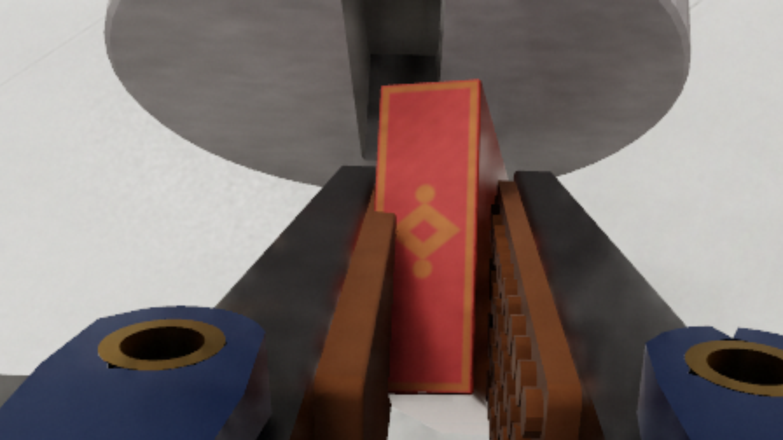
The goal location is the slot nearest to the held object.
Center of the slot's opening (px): [396, 95]
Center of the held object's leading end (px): [462, 164]
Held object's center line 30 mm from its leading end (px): [454, 403]
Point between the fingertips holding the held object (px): [442, 266]
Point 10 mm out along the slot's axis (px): [392, 163]
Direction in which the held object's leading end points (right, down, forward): [0.05, -0.97, 0.22]
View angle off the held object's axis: 67°
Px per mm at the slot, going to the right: 7.4
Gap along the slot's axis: 12.5 mm
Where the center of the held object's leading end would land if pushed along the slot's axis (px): [465, 73]

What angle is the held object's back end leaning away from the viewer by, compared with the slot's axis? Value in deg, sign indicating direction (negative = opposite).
1

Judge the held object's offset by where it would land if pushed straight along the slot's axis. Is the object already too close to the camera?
Yes

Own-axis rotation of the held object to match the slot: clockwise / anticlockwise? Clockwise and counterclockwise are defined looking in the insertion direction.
Clockwise

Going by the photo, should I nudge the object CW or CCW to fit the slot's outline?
Nudge it 12° CW.

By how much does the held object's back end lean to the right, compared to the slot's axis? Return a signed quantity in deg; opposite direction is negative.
0
